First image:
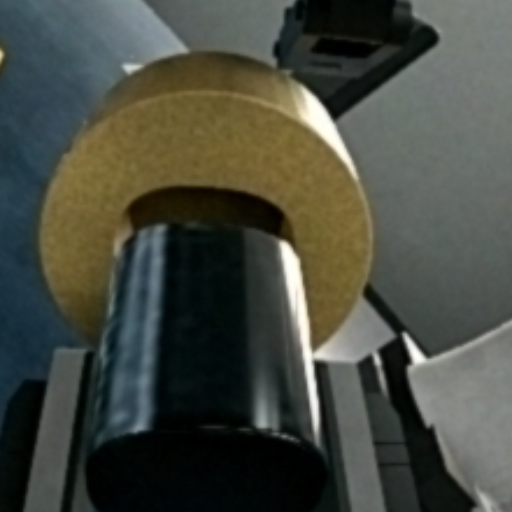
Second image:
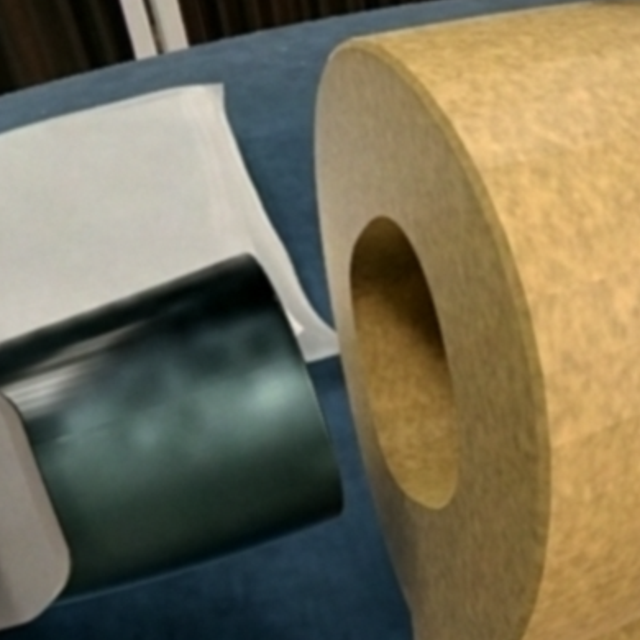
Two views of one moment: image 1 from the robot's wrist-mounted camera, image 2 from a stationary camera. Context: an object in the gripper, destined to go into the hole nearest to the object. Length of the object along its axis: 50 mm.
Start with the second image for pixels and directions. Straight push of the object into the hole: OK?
No. Tilt the object's back end 9° toward the top of the picture and 2° away from the viewer, pivoting on its leading end. Then slide it straight in.
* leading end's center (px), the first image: [204, 286]
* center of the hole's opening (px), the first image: [204, 257]
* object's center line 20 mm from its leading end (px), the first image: [205, 356]
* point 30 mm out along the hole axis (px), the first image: [200, 335]
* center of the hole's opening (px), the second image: [395, 365]
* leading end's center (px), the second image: [288, 385]
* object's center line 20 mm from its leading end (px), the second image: [127, 442]
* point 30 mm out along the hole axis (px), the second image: [150, 417]
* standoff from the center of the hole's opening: 13.3 mm
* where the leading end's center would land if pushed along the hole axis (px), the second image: [394, 360]
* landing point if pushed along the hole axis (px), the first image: [206, 255]

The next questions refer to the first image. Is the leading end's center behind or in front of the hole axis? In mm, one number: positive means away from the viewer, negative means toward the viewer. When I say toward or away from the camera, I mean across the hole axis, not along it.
-0.5

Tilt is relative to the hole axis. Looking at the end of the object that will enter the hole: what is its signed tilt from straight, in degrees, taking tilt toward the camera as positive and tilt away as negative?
9°

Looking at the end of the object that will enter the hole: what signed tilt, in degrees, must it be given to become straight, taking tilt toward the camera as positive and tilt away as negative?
-9°
